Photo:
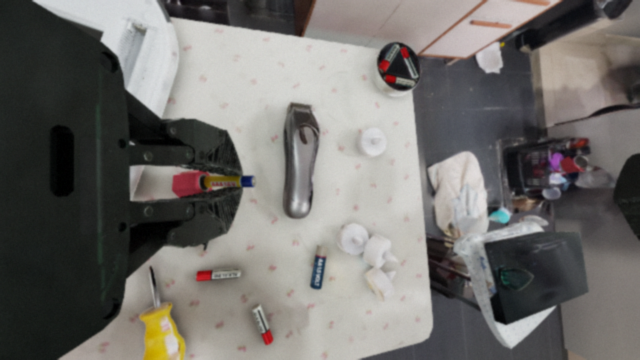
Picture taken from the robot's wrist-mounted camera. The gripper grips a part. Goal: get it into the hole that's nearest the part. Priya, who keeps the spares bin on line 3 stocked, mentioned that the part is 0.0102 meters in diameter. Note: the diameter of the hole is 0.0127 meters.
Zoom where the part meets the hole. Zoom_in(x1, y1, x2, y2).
zoom_in(160, 140, 260, 240)
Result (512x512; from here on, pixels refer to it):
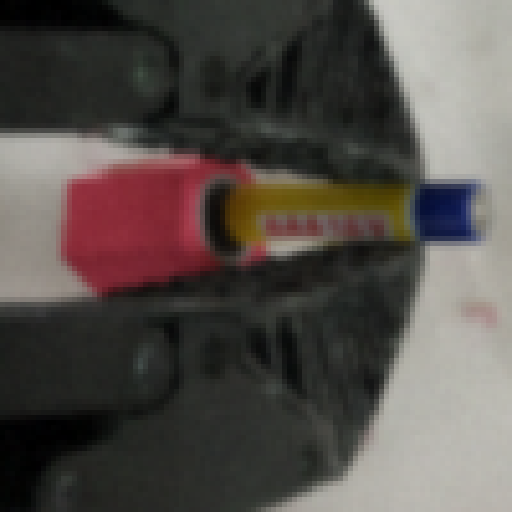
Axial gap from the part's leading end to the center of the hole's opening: 0.0016 m
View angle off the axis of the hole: 55°
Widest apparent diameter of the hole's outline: 76 px
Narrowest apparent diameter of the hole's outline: 48 px
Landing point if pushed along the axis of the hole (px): [233, 214]
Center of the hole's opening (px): [227, 218]

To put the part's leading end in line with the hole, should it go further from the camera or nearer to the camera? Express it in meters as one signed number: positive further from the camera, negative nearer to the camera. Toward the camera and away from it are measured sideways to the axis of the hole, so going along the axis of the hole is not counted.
-0.0016

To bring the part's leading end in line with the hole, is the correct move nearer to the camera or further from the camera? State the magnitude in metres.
Nearer, 0.0016 m
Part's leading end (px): [242, 213]
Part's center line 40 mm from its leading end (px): [460, 212]

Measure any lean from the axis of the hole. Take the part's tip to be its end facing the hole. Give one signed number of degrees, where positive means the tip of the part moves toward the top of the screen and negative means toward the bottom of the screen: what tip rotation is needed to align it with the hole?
-6

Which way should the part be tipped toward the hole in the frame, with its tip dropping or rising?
dropping
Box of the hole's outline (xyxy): [202, 181, 251, 256]
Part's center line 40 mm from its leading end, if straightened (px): [461, 184]
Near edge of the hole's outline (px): [202, 222]
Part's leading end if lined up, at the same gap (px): [236, 217]
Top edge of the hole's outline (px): [221, 181]
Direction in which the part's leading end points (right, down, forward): [-0.98, 0.01, 0.18]
